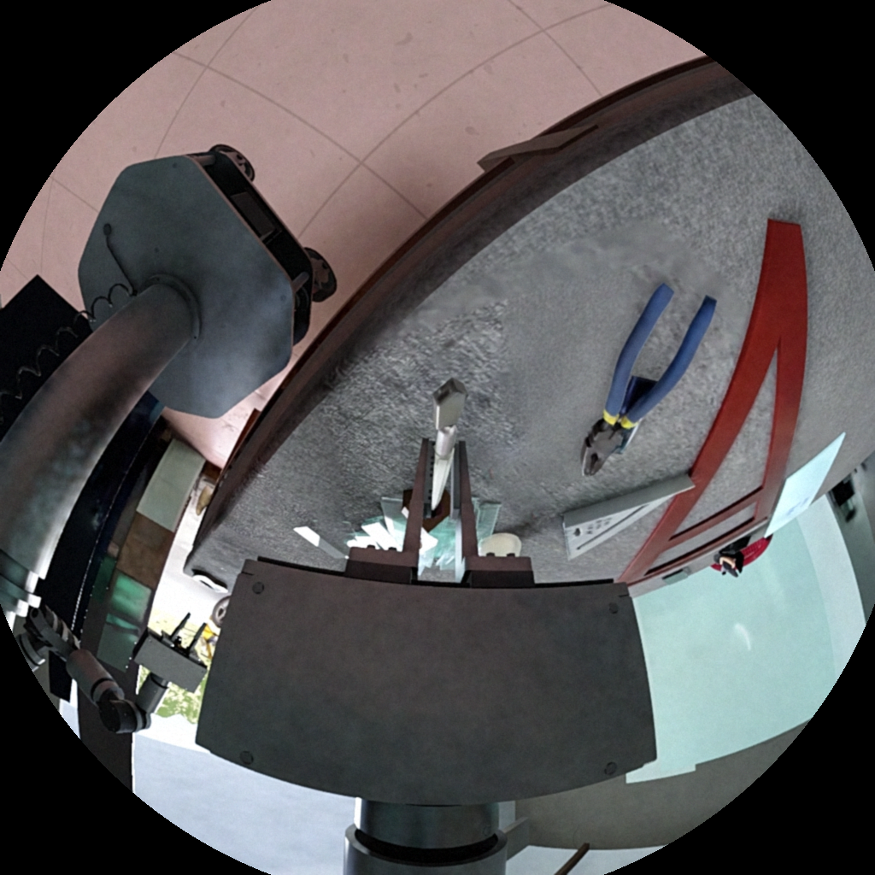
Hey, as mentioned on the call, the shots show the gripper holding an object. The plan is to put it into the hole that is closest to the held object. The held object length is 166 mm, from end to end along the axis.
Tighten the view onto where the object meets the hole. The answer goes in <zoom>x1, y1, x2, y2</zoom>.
<zoom>390, 450, 490, 550</zoom>
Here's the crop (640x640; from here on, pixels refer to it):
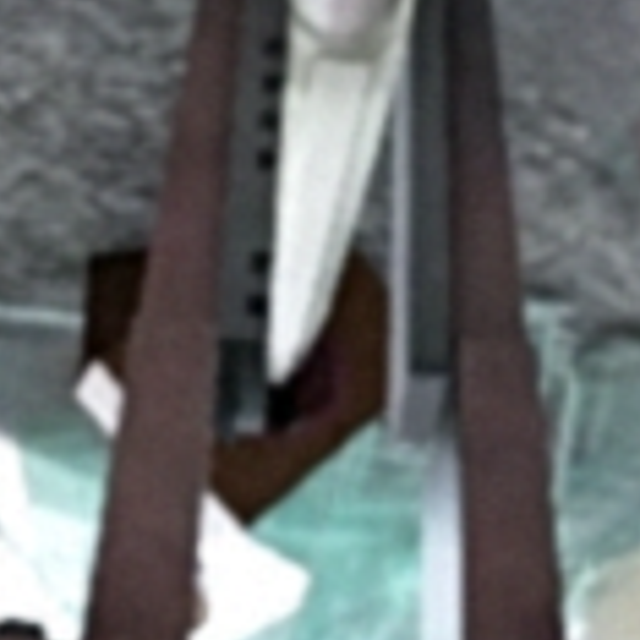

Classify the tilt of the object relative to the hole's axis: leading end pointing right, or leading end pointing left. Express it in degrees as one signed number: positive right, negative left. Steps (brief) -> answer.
Leading end at (271, 357)
50 mm back along its center line: (297, 235)
If it were straight, that would be at (335, 308)
The difference has a component of 37.0 px left
At about 9.15 px/mm, that's 37.0 / 9.15 = 4.0 mm
Its rear end leans asin(4.0 / 50) = 5° that way, so its leading end points right
Answer: 5

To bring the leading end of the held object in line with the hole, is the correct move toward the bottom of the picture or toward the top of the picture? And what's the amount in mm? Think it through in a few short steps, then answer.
Leading end at (271, 357), hole at (280, 374)
Gap along the axis ≈ 1.4 mm
Pushed straight in, it lands at (270, 359)
Its miss has a component of 15.5 px toward the top of the picture
Scale that way ≈ 7.5 px/mm
Offset = 15.5 / 7.5 = 2.1 mm
Answer: 2.1 mm down

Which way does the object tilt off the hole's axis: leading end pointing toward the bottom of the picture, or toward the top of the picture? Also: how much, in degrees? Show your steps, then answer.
Leading end at (271, 357)
50 mm back along its center line: (297, 235)
If it were straight, that would be at (335, 308)
The difference has a component of 72.8 px toward the top of the picture
At about 9.11 px/mm, that's 72.8 / 9.11 = 8.0 mm
Its rear end leans asin(8.0 / 50) = 9° that way, so its leading end points toward the bottom of the picture
Answer: 9° down

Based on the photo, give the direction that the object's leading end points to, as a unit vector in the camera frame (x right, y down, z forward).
[-0.07, 0.46, 0.88]

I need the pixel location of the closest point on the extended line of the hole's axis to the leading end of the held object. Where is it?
(282, 373)
